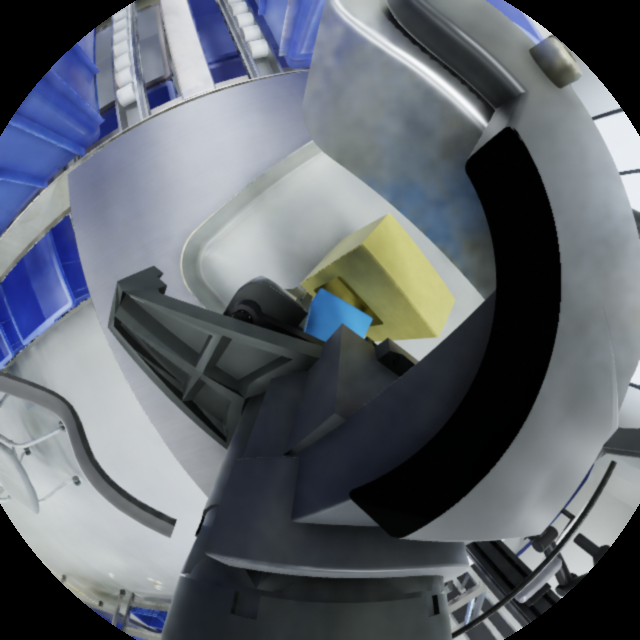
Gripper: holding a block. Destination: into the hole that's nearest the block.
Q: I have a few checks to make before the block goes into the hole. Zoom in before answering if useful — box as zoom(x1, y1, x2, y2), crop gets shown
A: zoom(300, 250, 440, 390)
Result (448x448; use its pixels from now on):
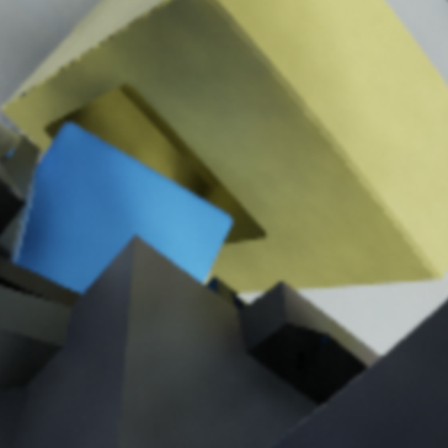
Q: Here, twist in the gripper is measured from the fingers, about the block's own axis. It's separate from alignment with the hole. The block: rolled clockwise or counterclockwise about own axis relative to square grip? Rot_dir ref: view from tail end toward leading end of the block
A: counterclockwise
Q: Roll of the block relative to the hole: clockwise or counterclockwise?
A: counterclockwise
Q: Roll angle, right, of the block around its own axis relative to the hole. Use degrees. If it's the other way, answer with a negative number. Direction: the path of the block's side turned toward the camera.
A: -19
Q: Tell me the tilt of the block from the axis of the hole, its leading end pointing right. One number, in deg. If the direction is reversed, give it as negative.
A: -8
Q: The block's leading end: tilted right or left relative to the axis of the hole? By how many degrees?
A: left, 8°
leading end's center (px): (128, 200)
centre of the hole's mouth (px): (148, 178)
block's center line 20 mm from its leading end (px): (84, 279)
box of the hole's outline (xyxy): [41, 81, 270, 253]
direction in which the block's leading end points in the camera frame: [0.47, -0.79, 0.39]
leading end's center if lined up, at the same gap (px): (130, 201)
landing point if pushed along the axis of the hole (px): (146, 177)
